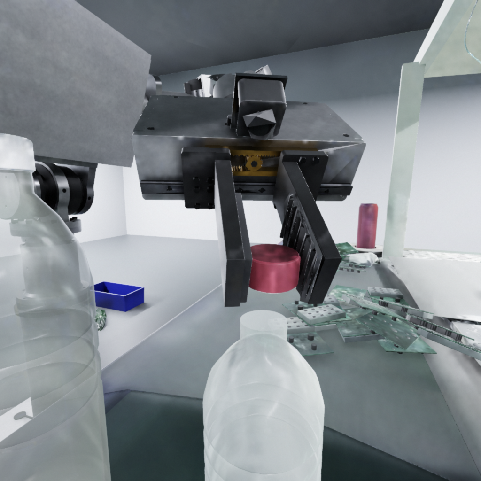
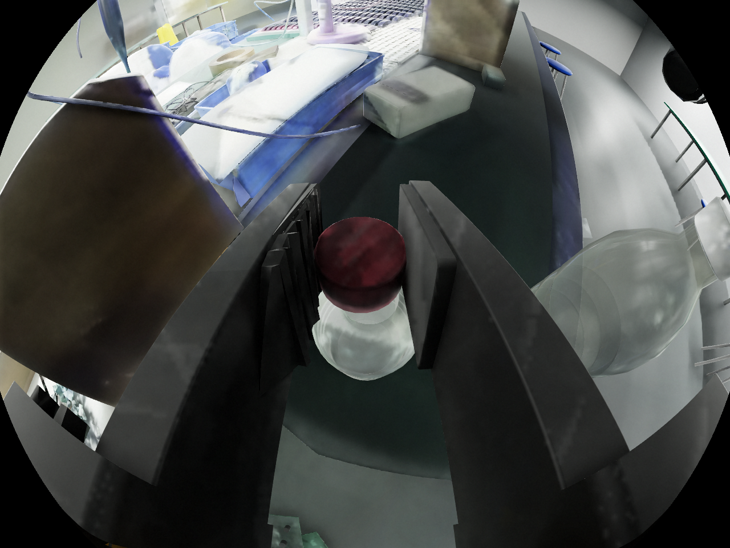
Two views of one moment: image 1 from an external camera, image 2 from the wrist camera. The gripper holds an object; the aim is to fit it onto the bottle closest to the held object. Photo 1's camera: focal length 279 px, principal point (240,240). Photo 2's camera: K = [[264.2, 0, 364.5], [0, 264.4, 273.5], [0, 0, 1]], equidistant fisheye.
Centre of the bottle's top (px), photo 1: (263,319)
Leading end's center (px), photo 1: (270,281)
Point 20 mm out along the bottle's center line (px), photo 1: (264,278)
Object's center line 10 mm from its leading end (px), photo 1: (271,260)
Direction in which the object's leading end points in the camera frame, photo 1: [-0.02, 0.95, 0.31]
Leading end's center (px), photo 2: (361,276)
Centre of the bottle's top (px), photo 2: (369,295)
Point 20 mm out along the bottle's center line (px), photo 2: (370,273)
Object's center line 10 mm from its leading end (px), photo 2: (360,257)
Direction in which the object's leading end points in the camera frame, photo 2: [0.00, 0.54, 0.84]
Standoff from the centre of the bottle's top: 18 mm
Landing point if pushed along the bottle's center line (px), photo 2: (361,296)
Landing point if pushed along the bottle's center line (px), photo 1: (269,318)
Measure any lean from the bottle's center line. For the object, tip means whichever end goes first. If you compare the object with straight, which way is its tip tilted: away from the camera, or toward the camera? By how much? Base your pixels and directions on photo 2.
Toward the camera, 9 degrees
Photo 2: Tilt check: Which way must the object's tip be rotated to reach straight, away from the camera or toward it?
The tip must be rotated 9° away from the camera.
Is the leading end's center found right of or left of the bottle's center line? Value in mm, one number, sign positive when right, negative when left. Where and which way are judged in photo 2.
-3
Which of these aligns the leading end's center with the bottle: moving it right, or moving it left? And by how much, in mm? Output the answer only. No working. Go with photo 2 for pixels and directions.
Right, 3 mm
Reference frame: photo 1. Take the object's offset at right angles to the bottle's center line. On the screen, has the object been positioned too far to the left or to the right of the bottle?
It has been positioned too far to the right.
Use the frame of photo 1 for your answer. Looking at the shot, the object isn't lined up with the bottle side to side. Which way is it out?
Right
